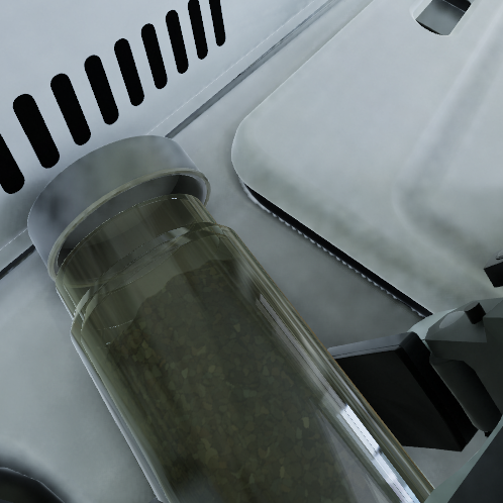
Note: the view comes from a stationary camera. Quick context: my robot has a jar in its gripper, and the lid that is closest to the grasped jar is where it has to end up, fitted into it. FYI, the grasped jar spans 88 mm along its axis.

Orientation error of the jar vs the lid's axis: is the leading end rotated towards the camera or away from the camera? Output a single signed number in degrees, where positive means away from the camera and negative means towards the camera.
1
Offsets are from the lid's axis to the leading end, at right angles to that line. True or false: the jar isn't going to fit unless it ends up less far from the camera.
False
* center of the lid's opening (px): (136,231)
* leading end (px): (134,247)
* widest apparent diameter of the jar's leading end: 169 px
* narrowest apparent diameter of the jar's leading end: 68 px
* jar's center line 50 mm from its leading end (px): (251,425)
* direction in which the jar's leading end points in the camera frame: [-0.60, -0.70, 0.38]
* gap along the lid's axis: 4.1 mm
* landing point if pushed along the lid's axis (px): (126,235)
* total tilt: 1 deg
